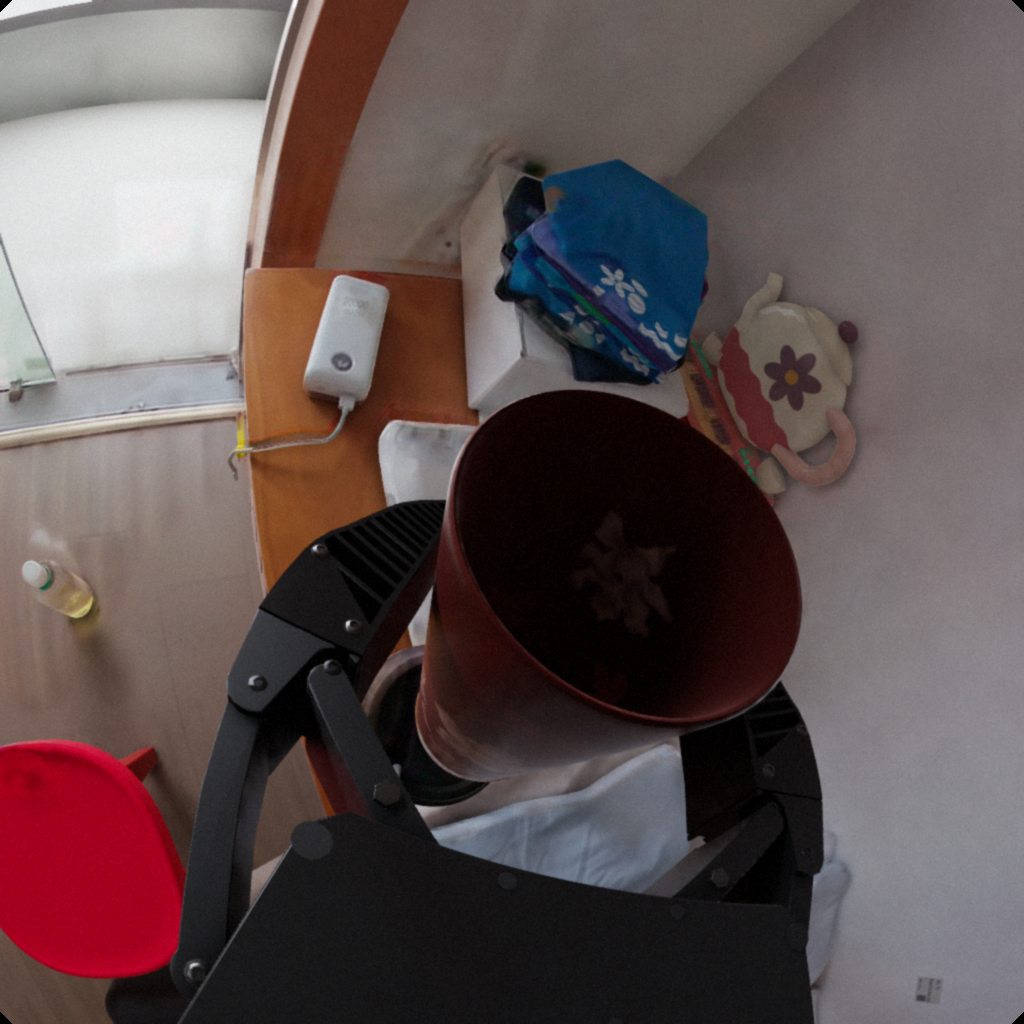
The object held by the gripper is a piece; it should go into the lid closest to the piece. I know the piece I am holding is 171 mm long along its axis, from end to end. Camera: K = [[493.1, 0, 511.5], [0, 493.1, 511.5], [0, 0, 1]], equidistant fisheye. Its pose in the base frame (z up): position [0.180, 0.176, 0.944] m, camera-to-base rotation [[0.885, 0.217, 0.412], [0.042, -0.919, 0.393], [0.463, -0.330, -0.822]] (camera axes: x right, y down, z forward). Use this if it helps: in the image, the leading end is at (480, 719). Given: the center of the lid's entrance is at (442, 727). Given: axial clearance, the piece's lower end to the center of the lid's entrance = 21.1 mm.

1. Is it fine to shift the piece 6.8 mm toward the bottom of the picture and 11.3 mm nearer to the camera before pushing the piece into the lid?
No. Tilt the piece's rear end 13° toward the bottom of the picture and 14° further from the camera, pivoting on its leading end. Then make that move, and slide it straight in.
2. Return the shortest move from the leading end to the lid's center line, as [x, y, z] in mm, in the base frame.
[-11.9, -5.9, 0.0]
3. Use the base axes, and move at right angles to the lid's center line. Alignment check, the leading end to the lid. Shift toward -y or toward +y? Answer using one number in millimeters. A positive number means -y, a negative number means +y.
+5.9
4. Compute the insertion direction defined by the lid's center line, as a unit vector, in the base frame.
[0.00, 0.00, -1.00]
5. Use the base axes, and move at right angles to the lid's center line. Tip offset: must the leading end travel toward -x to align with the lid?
yes
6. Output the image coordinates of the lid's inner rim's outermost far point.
(502, 734)
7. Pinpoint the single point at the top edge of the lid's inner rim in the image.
(451, 662)
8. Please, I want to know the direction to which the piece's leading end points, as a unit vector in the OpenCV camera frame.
[-0.26, 0.59, 0.77]
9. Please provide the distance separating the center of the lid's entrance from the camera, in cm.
26.7 cm
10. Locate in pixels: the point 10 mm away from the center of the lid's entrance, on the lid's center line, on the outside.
(449, 728)
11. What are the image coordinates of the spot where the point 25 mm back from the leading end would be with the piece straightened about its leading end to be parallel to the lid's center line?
(502, 721)
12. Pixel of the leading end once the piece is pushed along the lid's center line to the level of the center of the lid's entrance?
(464, 717)
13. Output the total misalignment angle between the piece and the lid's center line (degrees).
19
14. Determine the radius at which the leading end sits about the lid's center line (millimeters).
13.2
